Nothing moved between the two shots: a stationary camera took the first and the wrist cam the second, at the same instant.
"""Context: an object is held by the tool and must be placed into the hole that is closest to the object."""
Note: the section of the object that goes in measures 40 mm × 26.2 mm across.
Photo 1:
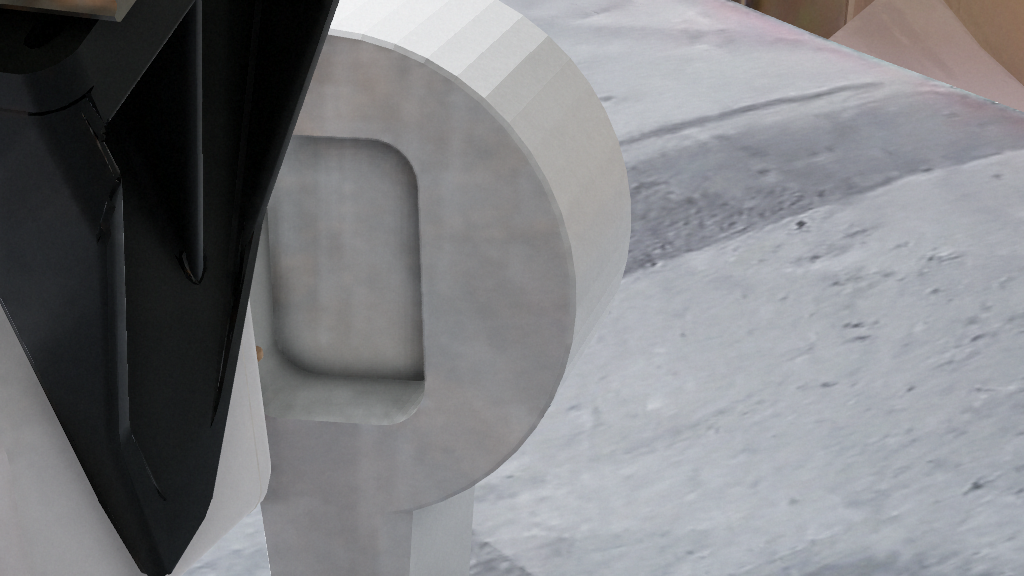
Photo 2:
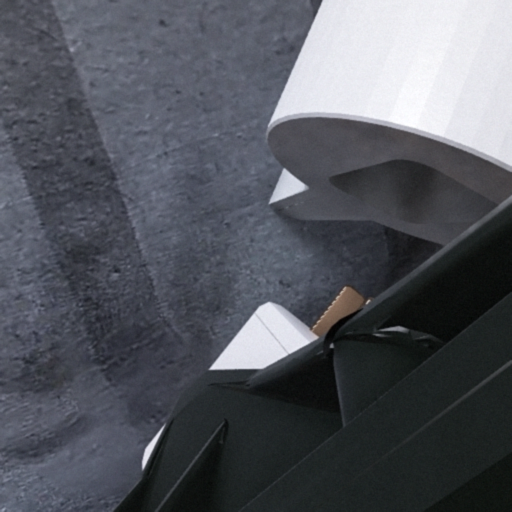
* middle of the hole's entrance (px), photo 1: (323, 281)
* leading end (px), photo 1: (241, 305)
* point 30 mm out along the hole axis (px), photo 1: (252, 352)
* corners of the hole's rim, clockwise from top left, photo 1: (218, 131), (416, 140), (426, 428), (235, 414)
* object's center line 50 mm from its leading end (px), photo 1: (11, 491)
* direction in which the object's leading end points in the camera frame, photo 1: [0.46, -0.43, 0.78]
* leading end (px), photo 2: (368, 297)
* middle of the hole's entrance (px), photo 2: (408, 196)
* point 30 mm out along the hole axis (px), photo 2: (360, 315)
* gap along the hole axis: 26 mm
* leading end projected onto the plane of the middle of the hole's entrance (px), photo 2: (411, 189)
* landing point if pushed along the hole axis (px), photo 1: (303, 246)
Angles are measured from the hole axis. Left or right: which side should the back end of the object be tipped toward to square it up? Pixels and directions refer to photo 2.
Right
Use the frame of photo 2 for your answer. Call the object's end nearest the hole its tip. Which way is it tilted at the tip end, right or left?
right
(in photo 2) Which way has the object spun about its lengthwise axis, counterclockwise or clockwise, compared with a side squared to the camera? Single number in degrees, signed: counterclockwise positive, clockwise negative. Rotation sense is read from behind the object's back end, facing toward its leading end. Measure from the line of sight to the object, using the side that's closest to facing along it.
-28
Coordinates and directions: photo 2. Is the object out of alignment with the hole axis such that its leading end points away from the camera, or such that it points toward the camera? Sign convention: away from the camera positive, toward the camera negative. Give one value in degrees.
-1
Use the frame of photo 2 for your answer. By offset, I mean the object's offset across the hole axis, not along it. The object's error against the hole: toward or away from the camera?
Toward
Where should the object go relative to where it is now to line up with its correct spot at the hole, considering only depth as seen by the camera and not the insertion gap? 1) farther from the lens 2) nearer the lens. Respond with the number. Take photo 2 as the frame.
1
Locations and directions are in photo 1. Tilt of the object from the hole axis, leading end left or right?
right
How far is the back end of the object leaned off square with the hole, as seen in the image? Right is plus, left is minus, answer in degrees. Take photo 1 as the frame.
-14°
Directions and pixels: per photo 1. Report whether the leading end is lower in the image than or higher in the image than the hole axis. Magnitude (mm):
higher, 5 mm
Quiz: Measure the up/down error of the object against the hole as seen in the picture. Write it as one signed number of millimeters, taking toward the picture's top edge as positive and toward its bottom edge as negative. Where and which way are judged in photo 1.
+5 mm
